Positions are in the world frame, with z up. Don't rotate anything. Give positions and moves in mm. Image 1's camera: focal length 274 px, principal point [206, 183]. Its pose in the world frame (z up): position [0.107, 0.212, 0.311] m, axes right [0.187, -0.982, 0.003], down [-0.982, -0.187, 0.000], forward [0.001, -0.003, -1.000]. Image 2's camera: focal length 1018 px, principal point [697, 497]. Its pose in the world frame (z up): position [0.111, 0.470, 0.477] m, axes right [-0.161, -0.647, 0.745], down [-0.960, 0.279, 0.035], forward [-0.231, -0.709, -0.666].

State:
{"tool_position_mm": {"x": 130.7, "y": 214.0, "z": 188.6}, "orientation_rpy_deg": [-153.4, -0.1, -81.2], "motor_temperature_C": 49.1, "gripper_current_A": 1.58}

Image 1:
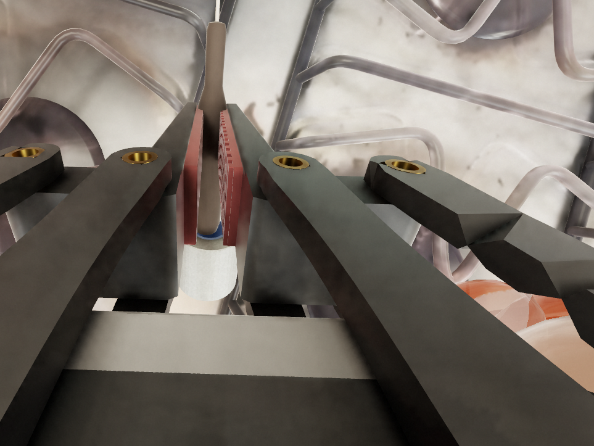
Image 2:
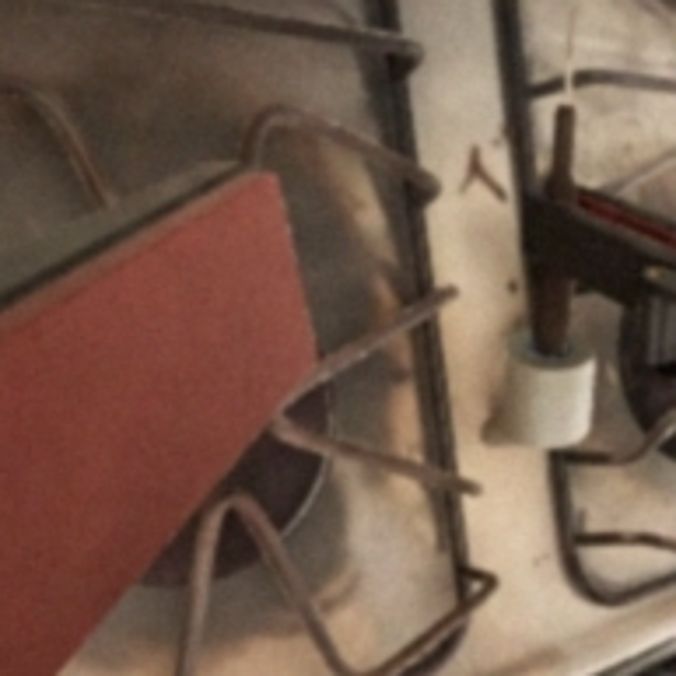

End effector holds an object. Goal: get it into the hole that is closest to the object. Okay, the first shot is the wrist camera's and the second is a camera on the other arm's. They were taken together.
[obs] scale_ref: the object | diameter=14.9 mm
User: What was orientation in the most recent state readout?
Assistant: [-153.4, -0.1, -81.2]

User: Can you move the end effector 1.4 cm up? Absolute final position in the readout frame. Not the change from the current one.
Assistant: {"x": 130.7, "y": 214.0, "z": 202.6}
